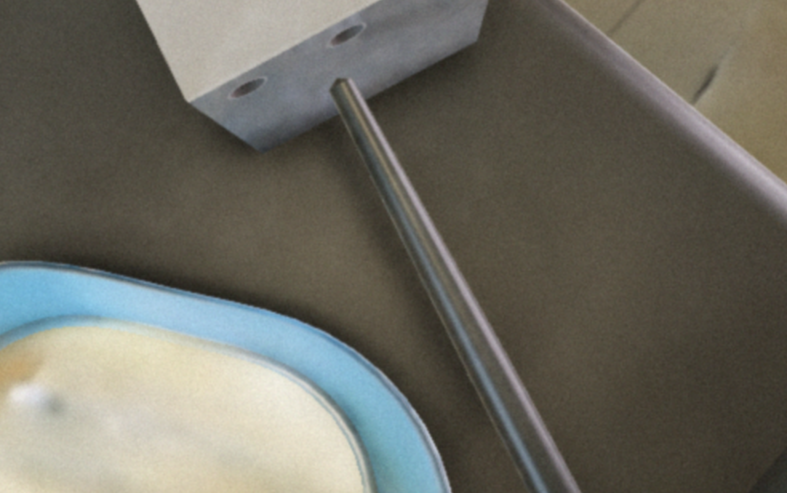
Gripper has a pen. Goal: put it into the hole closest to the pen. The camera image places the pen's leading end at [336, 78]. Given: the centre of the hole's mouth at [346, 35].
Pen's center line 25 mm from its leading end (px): [418, 233]
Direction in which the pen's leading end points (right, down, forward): [-0.47, -0.88, -0.02]
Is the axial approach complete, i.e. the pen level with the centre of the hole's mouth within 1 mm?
No
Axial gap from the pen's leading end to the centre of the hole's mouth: 5.6 mm
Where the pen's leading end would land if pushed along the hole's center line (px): [318, 44]
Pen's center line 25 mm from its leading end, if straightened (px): [420, 235]
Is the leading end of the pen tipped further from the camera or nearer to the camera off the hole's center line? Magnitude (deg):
11° nearer
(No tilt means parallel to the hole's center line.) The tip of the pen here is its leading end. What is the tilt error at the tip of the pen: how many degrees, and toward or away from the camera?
11° toward the camera
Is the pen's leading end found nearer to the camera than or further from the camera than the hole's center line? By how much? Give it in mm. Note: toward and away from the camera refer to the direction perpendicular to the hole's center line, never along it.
2.9 mm nearer
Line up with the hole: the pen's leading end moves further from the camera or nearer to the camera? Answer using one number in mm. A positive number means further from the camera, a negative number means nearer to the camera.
2.9
